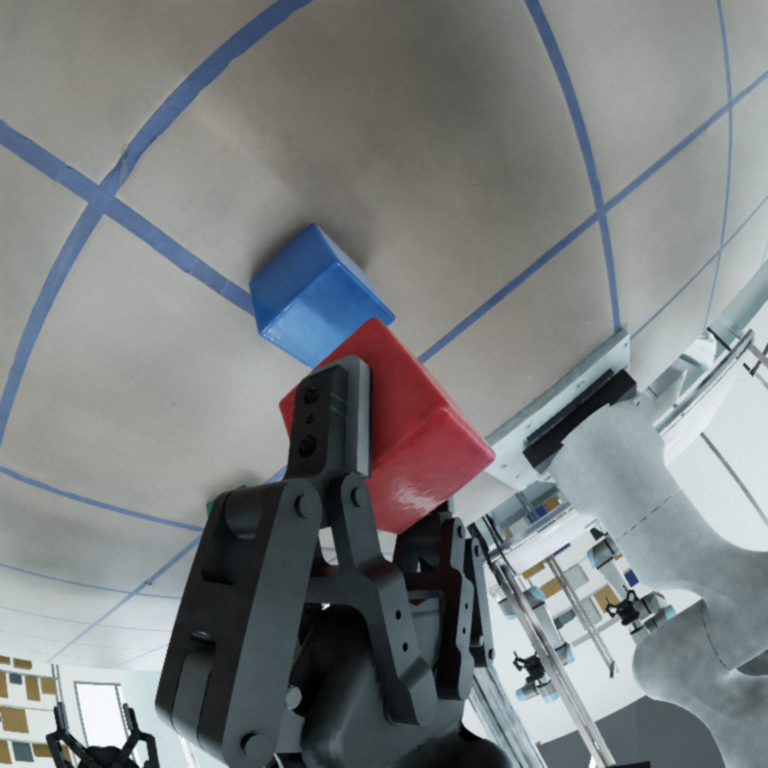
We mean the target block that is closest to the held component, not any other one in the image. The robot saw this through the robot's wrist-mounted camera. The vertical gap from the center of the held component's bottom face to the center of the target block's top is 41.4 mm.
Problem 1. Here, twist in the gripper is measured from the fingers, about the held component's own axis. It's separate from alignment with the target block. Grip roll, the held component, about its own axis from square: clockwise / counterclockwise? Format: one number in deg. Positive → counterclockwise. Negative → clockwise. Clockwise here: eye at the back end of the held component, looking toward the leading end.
-1
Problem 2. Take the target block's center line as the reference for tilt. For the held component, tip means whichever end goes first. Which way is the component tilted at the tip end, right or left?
Left
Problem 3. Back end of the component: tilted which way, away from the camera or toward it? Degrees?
Toward the camera, 4°
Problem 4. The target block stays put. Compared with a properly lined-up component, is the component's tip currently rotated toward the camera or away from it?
The tip is rotated 4° away from the camera.
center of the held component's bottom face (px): (360, 388)
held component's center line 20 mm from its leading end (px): (380, 422)
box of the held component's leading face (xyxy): [275, 311, 433, 446]
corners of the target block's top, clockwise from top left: (258, 336), (338, 260), (398, 320), (327, 380)
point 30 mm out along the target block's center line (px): (351, 368)
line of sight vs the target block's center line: 40°
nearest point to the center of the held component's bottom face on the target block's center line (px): (360, 387)
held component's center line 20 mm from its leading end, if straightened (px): (378, 426)
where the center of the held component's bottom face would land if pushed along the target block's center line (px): (331, 327)
